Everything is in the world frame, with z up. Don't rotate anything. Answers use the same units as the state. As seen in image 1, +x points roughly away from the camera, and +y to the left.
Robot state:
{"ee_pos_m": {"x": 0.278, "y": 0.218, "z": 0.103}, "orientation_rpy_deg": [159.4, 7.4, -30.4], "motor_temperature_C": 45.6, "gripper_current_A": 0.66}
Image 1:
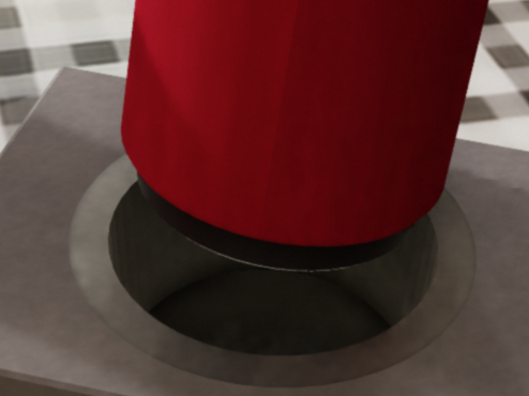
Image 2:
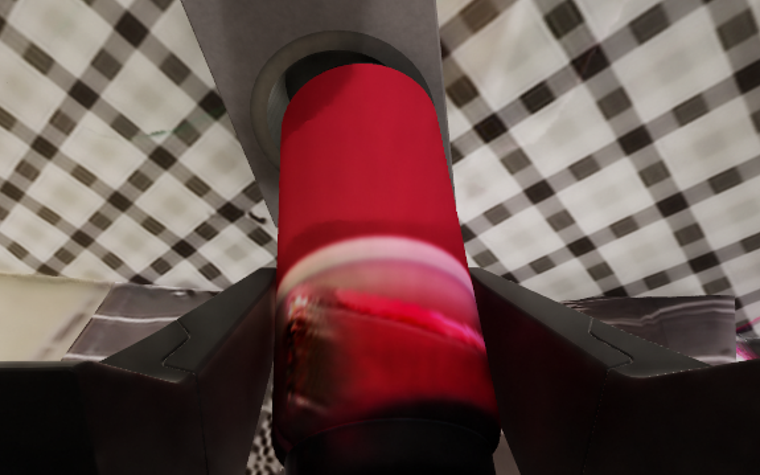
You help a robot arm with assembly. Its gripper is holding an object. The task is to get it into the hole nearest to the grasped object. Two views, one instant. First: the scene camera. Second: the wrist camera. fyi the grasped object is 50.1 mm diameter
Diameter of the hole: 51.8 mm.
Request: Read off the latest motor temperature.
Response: 45.6 C
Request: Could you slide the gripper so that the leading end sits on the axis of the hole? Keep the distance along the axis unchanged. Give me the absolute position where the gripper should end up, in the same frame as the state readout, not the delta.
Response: {"x": 0.271, "y": 0.219, "z": 0.103}
